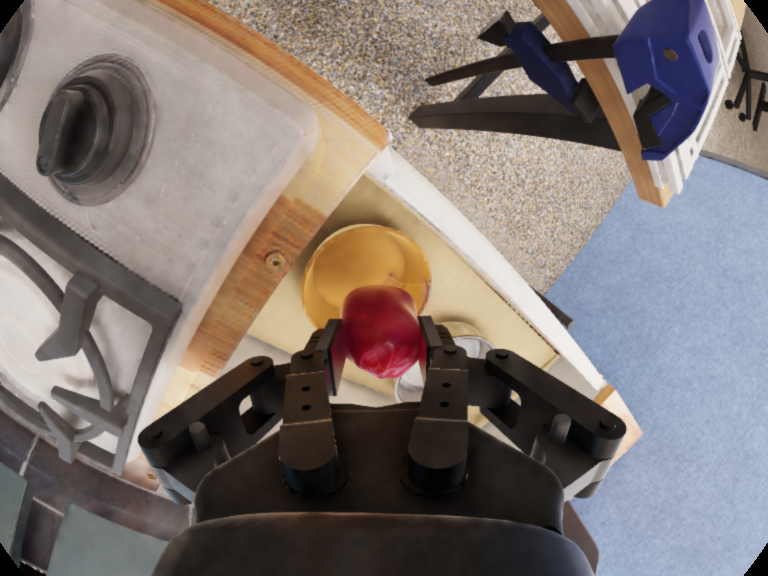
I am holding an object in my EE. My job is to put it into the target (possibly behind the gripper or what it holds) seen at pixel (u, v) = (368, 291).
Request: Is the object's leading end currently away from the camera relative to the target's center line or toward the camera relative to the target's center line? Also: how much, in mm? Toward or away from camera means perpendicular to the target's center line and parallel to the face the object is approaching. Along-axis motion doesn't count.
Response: 0.8 mm away
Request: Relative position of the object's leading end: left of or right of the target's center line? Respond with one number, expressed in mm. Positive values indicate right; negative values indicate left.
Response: -1.0
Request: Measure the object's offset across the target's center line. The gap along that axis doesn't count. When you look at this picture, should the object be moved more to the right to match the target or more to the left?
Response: right
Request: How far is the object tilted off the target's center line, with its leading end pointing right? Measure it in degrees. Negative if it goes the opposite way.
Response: 6
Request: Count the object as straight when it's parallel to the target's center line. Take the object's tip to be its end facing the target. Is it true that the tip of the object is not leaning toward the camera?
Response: Yes
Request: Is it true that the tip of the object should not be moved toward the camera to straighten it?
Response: No
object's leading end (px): (377, 315)
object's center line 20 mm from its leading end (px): (382, 337)
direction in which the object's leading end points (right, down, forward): [-0.15, -0.46, 0.88]
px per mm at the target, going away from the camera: 1.4
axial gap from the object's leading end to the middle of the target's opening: 26.0 mm
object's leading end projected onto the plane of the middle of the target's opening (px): (367, 293)
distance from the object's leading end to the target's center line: 1.3 mm
